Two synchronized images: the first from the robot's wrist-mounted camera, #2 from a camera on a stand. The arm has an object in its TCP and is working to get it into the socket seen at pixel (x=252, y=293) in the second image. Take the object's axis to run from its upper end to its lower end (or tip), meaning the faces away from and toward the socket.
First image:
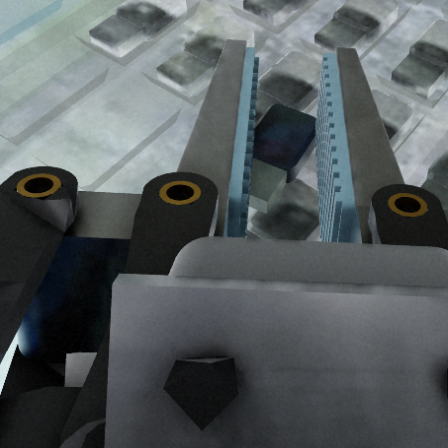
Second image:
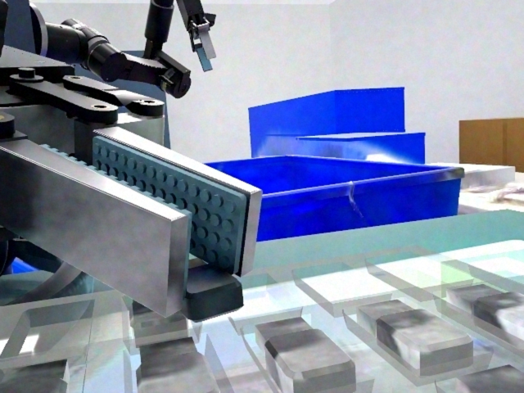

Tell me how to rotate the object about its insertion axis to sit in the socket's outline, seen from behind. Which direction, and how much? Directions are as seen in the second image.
Clockwise, 11 degrees
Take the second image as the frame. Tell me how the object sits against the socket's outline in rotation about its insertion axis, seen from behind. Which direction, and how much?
Counterclockwise, 11 degrees
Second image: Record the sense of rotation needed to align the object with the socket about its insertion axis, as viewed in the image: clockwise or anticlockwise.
clockwise
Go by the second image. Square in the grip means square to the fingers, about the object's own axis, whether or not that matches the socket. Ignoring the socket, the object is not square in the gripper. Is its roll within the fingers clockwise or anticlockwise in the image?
Clockwise
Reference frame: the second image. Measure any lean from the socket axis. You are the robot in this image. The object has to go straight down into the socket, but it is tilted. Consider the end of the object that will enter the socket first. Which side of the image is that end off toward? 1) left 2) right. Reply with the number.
2
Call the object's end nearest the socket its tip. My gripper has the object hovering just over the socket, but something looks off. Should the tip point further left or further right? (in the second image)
Further left.
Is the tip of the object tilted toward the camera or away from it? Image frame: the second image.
away
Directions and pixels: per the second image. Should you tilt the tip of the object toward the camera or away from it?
toward
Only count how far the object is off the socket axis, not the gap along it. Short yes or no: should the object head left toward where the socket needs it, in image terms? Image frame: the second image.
No
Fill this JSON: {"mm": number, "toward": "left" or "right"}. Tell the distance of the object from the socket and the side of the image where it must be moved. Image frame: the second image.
{"mm": 15, "toward": "right"}
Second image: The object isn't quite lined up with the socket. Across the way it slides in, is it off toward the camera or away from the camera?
toward
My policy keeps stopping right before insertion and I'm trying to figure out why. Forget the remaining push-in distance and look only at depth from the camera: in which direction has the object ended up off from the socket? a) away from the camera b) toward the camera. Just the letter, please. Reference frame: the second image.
b
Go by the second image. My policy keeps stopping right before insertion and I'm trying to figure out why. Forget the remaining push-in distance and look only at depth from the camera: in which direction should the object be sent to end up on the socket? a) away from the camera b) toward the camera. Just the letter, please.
a
